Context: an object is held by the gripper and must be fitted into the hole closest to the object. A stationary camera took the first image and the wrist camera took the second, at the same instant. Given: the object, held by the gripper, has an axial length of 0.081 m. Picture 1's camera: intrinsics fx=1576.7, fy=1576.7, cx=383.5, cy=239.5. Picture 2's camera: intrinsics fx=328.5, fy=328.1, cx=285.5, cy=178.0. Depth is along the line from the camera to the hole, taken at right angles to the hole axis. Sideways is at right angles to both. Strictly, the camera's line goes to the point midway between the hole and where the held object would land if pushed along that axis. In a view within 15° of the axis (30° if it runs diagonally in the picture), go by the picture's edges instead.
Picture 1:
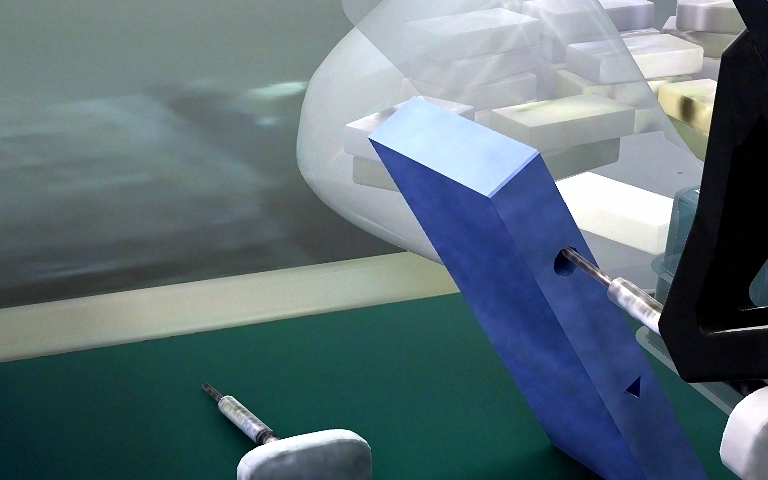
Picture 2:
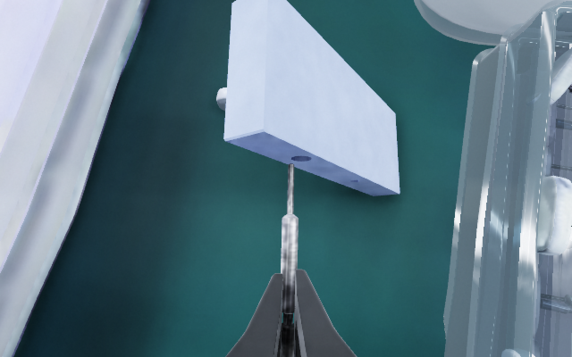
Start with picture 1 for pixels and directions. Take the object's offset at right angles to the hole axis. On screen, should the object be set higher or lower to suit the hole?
lower
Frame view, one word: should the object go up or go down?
down
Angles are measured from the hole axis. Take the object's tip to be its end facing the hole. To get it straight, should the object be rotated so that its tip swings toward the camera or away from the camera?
Away from the camera
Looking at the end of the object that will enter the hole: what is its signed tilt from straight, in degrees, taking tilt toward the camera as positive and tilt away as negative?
3°
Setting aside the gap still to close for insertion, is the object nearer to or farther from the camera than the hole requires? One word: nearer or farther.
nearer
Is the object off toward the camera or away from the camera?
toward the camera
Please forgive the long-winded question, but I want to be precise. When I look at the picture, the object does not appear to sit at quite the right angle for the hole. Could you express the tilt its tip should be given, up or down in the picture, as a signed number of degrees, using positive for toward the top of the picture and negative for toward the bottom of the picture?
-7°
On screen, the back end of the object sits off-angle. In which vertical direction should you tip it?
Up
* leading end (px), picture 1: x=565, y=250
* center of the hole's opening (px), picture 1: x=566, y=262
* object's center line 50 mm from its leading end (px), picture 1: x=711, y=357
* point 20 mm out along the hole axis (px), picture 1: x=622, y=291
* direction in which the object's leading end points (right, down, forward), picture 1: [-0.52, -0.44, 0.73]
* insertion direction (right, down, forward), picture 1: [-0.54, -0.32, 0.78]
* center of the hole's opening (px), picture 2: x=301, y=158
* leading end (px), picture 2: x=291, y=163
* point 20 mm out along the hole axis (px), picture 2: x=300, y=212
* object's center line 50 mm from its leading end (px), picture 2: x=288, y=308
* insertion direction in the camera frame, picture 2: [0.02, -0.98, 0.21]
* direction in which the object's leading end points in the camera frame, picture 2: [0.02, -1.00, 0.08]
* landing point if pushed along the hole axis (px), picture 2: x=291, y=155
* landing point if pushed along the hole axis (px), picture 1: x=556, y=245
